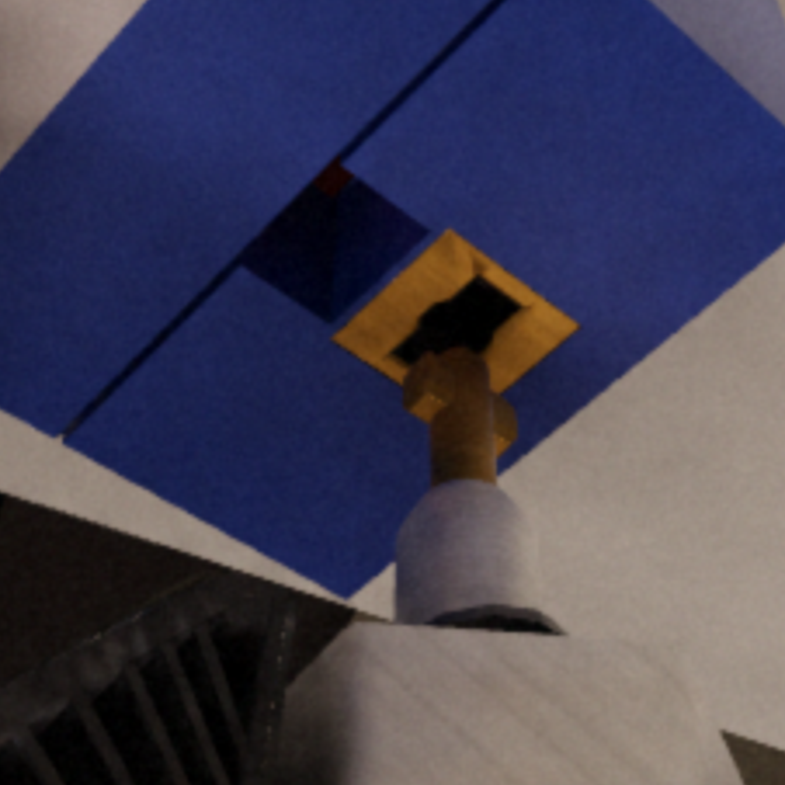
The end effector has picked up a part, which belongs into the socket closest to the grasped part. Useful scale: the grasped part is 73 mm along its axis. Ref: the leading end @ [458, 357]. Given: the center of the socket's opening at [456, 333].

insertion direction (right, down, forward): [-0.09, -0.66, 0.75]
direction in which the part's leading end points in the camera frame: [-0.10, -0.59, 0.80]
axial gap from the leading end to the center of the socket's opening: 3.3 mm
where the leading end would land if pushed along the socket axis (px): [457, 337]
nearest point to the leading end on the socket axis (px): [457, 353]
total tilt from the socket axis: 5°
